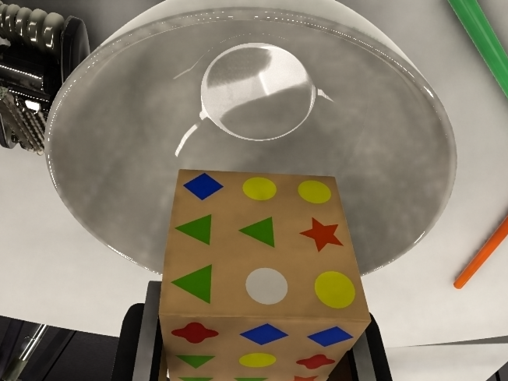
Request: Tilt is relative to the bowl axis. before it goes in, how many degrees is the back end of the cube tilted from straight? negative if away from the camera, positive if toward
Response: +5.1°
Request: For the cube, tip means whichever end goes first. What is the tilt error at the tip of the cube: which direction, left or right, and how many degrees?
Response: Left, 4.3°
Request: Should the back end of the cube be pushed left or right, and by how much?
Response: Left, 4.3°
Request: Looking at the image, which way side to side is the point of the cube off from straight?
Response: Left
